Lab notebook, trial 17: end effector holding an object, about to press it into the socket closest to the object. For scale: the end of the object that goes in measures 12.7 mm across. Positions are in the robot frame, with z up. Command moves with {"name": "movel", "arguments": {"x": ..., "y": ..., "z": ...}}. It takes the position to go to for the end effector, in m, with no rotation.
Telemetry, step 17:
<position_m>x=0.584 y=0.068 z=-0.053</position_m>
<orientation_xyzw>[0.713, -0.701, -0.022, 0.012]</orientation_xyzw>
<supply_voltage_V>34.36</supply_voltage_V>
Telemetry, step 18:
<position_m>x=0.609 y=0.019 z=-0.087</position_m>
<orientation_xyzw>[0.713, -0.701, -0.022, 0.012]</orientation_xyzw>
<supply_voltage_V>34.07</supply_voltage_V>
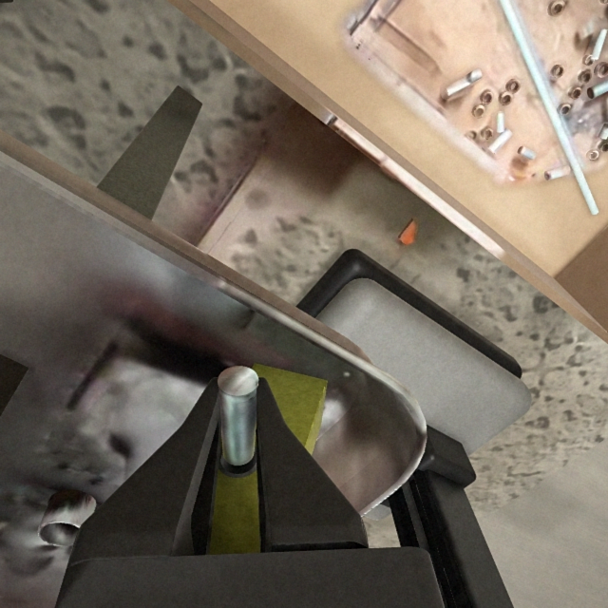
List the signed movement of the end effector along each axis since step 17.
x=0.025 y=-0.049 z=-0.034
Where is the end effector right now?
x=0.609 y=0.019 z=-0.087
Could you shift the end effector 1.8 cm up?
{"name": "movel", "arguments": {"x": 0.609, "y": 0.019, "z": -0.069}}
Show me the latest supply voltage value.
34.07 V
